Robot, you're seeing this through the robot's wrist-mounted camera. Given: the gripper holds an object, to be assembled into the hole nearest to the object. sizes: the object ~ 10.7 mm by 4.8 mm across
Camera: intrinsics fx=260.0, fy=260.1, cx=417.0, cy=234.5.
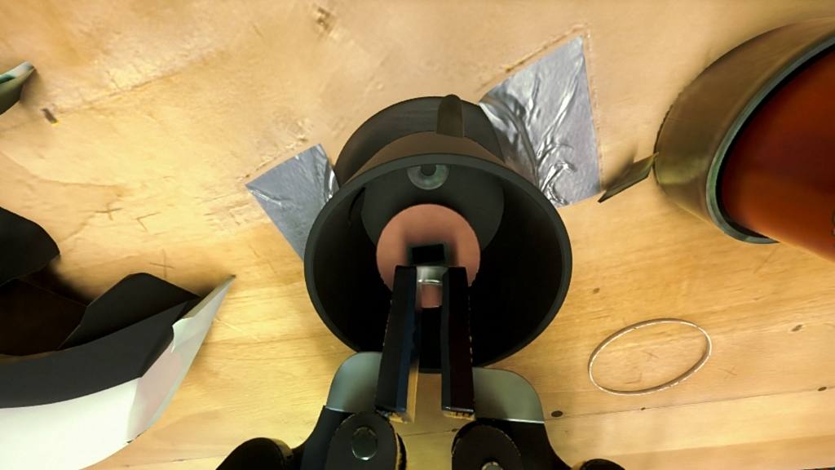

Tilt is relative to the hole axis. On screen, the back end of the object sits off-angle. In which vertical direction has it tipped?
Up
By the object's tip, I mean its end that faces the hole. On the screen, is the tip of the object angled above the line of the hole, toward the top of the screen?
No
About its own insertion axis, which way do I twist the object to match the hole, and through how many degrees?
Counterclockwise, through 10 degrees.
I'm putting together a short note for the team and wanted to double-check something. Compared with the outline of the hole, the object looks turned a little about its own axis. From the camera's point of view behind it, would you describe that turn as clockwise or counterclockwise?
Clockwise
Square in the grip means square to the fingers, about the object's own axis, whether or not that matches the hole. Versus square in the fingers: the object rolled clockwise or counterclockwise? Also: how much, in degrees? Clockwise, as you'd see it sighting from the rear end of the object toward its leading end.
Clockwise, 2°
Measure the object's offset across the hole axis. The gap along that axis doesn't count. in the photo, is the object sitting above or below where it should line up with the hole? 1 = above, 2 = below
2
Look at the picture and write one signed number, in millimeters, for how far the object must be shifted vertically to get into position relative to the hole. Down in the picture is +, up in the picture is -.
-8.6 mm
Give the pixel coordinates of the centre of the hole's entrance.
(427, 255)
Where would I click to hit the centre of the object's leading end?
(435, 279)
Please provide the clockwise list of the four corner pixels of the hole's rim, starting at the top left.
(409, 248), (443, 243), (446, 263), (411, 267)
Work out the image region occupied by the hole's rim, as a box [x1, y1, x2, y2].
[409, 243, 446, 267]
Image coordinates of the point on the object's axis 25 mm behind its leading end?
(432, 274)
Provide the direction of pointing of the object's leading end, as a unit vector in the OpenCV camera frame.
[0.10, 0.22, 0.97]
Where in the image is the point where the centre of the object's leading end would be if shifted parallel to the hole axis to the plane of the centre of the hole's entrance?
(434, 276)
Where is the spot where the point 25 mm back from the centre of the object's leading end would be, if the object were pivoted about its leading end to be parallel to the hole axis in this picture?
(436, 294)
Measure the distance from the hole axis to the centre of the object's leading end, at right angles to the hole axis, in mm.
9.0 mm
